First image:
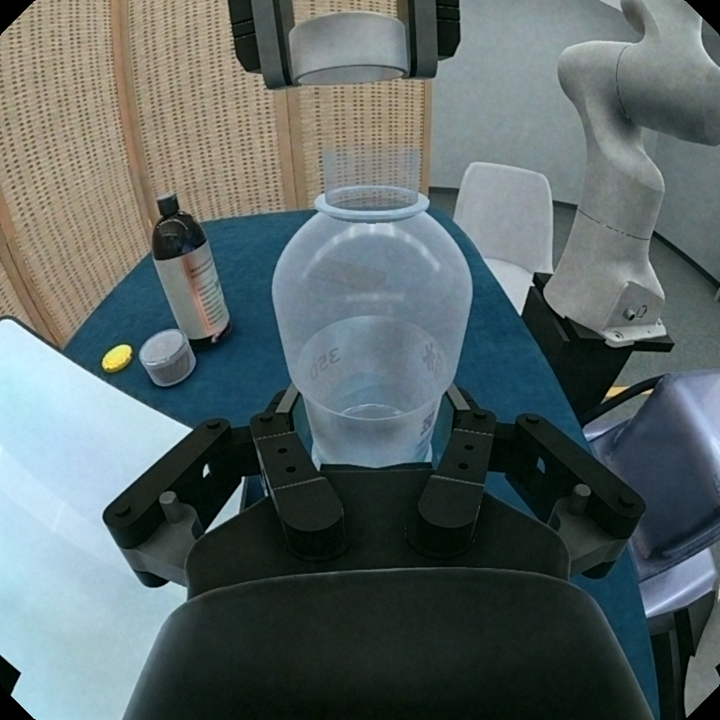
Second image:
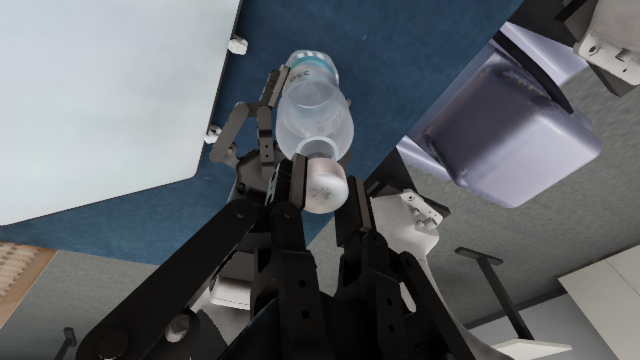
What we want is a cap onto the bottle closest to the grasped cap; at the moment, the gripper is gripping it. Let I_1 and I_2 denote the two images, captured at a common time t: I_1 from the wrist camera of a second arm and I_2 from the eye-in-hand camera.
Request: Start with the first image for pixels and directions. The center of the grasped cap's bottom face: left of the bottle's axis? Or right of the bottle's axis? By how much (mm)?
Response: left, 4.8 mm
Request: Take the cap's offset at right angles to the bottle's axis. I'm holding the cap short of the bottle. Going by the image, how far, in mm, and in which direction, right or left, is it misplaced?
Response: 4.8 mm, left
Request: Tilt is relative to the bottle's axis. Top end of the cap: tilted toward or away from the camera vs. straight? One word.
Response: away
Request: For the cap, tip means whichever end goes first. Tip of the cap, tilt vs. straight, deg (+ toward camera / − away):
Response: 5°
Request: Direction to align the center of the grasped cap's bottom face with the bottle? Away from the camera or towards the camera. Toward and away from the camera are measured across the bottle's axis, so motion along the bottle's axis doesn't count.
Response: towards
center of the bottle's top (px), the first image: [371, 197]
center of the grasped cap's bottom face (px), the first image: [350, 76]
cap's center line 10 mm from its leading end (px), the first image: [347, 43]
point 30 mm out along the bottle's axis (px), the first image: [369, 88]
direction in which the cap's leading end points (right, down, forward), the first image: [0.07, 0.78, 0.62]
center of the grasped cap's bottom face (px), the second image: [319, 178]
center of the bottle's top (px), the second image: [317, 154]
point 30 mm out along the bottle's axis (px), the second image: [320, 184]
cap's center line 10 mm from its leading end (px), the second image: [321, 189]
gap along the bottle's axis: 34.3 mm
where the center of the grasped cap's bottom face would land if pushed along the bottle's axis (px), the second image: [316, 144]
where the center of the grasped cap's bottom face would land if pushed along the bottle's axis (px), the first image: [354, 191]
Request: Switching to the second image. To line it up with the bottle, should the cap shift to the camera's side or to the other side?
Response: the other side
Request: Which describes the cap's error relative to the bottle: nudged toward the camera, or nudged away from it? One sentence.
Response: It's nudged toward the camera.
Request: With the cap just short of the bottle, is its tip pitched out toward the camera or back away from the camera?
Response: Back away from the camera
